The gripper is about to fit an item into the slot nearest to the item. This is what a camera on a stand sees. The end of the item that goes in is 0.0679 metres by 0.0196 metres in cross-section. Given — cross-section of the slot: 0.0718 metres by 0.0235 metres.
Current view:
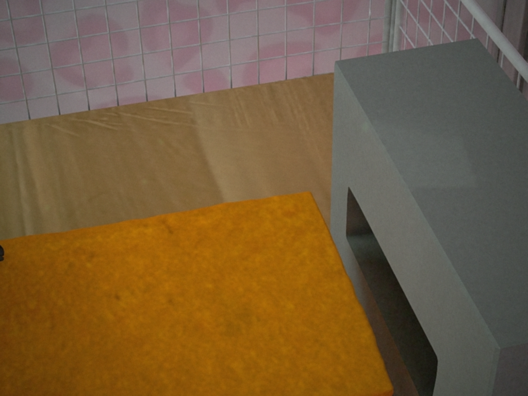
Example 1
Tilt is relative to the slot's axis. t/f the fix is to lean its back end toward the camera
false
